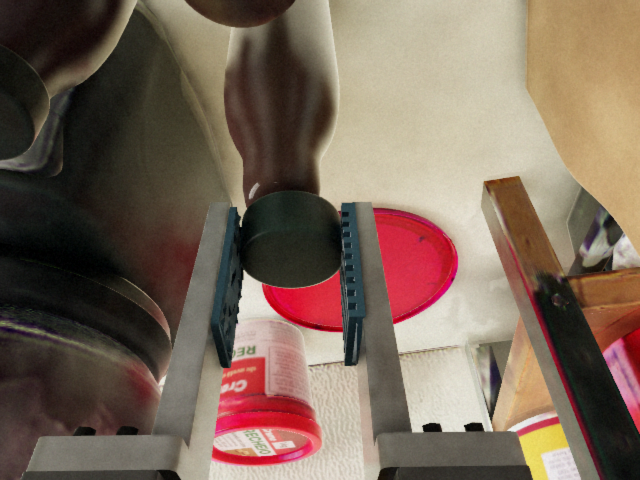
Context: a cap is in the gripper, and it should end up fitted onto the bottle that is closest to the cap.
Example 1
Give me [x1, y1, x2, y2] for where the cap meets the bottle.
[200, 120, 370, 290]
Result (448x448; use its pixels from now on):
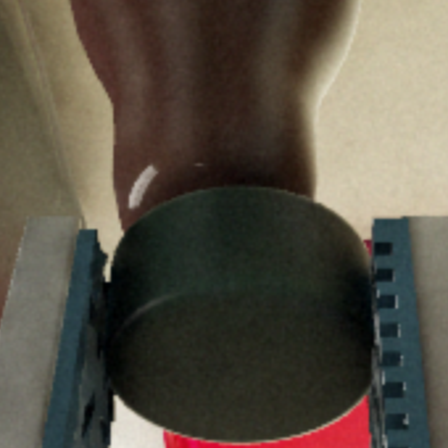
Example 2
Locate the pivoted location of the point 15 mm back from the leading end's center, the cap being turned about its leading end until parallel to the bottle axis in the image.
(243, 371)
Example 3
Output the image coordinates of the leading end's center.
(242, 273)
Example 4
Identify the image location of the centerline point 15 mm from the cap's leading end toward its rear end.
(242, 374)
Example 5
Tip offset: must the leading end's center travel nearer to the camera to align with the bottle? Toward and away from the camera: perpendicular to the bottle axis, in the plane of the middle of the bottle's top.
No
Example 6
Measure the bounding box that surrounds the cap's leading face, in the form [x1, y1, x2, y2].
[110, 183, 371, 350]
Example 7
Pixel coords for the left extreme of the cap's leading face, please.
(110, 273)
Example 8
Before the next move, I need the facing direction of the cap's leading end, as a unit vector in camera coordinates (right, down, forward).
[-0.04, -0.79, 0.61]
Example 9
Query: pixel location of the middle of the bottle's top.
(215, 230)
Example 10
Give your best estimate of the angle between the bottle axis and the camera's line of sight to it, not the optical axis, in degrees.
46 deg
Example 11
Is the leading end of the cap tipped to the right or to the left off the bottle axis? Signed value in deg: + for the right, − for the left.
0
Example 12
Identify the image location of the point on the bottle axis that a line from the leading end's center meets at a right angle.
(215, 292)
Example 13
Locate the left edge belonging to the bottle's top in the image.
(132, 230)
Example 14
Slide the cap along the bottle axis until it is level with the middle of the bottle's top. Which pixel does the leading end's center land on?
(241, 210)
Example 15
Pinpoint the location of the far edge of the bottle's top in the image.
(216, 284)
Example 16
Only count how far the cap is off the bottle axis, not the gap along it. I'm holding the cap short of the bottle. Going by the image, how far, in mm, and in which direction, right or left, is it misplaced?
3 mm, right
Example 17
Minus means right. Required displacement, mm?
3 mm
